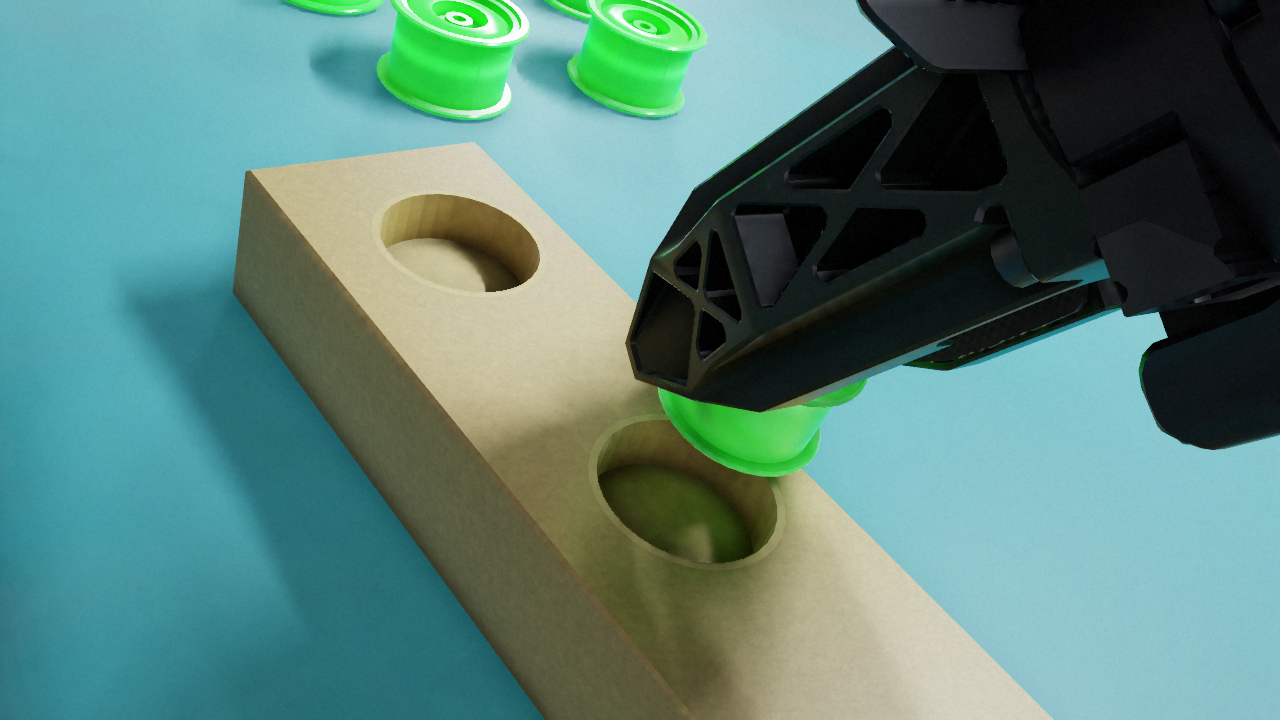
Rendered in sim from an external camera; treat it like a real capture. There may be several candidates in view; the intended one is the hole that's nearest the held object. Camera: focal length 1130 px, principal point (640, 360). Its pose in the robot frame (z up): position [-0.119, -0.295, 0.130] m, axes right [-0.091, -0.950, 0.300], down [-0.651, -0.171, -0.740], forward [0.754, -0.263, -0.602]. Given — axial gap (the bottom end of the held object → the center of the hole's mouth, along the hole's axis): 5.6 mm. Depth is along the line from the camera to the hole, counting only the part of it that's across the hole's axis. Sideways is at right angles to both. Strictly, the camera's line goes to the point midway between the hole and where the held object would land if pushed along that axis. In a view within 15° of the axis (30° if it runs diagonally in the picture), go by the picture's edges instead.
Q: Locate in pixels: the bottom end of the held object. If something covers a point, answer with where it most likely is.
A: (738, 408)
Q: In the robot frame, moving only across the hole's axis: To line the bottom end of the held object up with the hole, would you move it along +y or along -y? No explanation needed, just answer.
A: +y
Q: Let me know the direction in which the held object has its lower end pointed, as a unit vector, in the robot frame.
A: [0.07, 0.05, -1.00]
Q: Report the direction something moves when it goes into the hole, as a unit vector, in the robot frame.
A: [0.00, 0.00, -1.00]
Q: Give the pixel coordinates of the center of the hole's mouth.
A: (688, 487)
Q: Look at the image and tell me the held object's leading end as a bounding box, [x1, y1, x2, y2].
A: [657, 344, 818, 478]
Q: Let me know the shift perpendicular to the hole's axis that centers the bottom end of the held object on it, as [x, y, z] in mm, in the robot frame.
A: [-12.4, 7.7, 0.0]
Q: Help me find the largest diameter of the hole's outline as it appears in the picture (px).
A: 191 px
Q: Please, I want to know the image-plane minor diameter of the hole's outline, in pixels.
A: 127 px
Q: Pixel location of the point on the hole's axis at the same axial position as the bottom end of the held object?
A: (701, 460)
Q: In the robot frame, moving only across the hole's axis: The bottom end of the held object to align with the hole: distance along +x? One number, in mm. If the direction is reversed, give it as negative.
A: -12.4
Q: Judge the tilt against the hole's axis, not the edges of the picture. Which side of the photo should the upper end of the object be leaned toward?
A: The left.
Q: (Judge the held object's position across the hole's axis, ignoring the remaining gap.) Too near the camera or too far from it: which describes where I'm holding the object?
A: Too far from it.
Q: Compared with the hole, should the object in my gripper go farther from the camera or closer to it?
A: It should go closer to the camera.
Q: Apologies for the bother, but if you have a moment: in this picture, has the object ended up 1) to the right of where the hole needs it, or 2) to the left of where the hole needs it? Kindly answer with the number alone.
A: 1
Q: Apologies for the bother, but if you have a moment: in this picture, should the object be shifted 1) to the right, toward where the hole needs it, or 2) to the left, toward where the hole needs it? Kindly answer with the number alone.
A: 2
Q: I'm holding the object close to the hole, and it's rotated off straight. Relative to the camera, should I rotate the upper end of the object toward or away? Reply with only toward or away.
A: away
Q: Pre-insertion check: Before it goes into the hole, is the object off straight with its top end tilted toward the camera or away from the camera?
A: Its top end is tilted 2.0° toward the camera.
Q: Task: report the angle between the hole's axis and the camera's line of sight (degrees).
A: 48.1°
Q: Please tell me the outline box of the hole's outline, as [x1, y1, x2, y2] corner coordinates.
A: [597, 419, 777, 562]
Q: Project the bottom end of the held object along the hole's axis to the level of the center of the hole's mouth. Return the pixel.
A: (725, 434)
